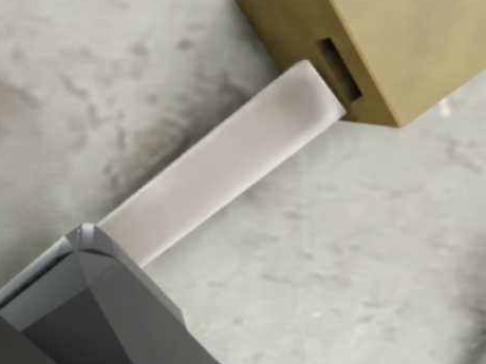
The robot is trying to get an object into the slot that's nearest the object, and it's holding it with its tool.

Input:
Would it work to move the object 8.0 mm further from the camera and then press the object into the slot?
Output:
No. That move goes the wrong way. Tilt the object's rear end 4° nearer to the camera, pivoting on its leading end. Roll it 8° clockwise, as seen from its rear end. Shift the object 8.0 mm nearer to the camera. Then push it straight in.

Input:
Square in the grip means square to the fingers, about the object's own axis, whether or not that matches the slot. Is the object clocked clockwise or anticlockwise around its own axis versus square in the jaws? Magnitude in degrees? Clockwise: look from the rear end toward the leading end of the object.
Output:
anticlockwise, 8°
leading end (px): (323, 85)
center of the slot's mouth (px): (341, 73)
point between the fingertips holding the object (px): (83, 270)
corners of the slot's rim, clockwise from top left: (313, 40), (330, 37), (369, 106), (351, 104)
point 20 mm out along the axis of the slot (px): (273, 125)
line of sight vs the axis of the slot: 64°
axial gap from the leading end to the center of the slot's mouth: 1.3 mm
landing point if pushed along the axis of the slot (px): (328, 82)
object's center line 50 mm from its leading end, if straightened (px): (177, 199)
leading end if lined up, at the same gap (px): (336, 76)
